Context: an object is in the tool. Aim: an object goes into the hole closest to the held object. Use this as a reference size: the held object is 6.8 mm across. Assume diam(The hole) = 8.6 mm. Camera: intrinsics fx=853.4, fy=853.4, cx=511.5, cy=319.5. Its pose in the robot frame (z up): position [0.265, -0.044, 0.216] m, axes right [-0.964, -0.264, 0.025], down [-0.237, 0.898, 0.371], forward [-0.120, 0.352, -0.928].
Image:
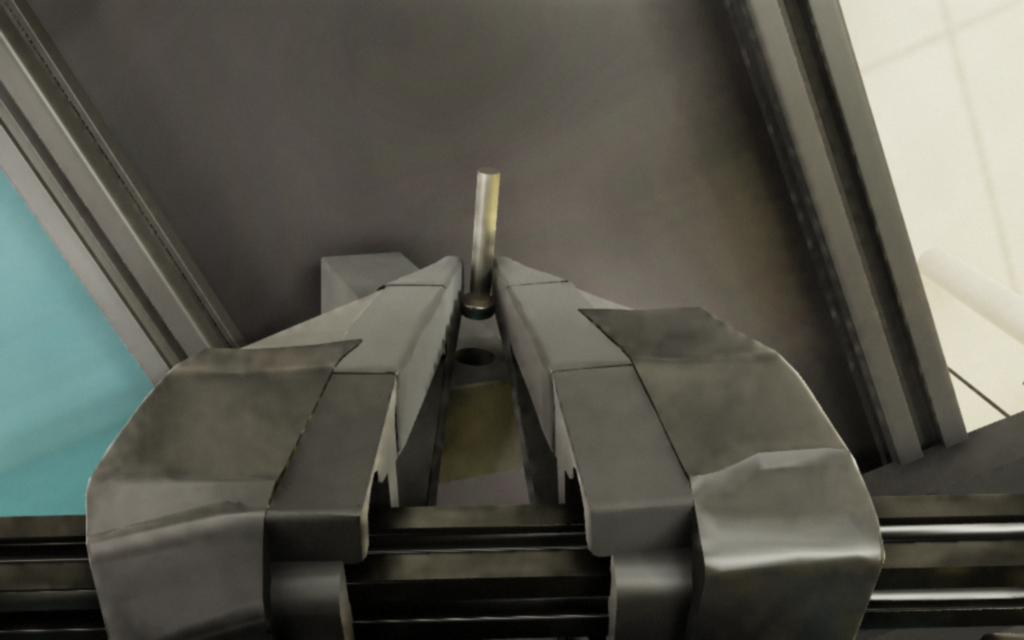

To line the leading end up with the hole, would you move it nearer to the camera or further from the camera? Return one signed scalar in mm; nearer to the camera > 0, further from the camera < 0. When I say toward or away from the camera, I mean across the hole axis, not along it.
-3
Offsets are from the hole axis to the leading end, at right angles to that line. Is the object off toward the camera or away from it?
toward
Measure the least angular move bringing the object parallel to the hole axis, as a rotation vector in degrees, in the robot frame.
[7, 1, 0]
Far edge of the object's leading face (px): (477,304)
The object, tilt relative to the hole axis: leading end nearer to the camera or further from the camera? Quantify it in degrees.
Further, 7 degrees
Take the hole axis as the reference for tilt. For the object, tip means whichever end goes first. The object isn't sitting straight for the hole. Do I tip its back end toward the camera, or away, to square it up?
Away
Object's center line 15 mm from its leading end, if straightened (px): (482,238)
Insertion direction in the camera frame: [-0.08, 0.93, 0.37]
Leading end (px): (477,312)
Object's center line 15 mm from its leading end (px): (482,241)
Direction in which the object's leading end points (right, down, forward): [-0.08, 0.87, 0.48]
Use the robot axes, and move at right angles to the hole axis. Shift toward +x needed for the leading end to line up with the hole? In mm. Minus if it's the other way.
0
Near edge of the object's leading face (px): (476,321)
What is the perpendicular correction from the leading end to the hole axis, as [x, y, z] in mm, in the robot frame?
[-0.2, 0.0, -2.6]
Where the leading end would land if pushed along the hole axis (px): (473,362)
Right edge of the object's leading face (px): (494,314)
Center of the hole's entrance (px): (474,356)
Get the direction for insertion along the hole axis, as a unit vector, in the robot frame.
[-0.18, 0.98, 0.00]
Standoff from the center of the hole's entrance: 10 mm
